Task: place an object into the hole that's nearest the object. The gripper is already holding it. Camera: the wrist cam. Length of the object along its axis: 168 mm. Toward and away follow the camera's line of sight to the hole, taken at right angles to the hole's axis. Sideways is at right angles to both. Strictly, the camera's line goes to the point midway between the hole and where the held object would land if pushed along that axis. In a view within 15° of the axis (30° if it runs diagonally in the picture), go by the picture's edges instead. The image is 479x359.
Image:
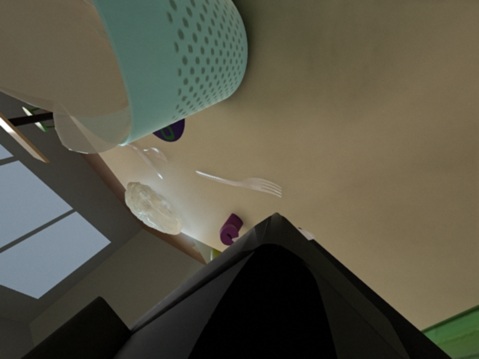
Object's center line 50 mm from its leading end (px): (242, 239)
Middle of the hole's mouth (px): (229, 236)
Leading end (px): (233, 241)

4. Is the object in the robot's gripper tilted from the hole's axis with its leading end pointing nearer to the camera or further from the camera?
Further

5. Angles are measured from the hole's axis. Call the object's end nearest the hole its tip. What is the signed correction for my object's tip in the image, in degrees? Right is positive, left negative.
11°

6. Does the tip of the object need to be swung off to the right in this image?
Yes.
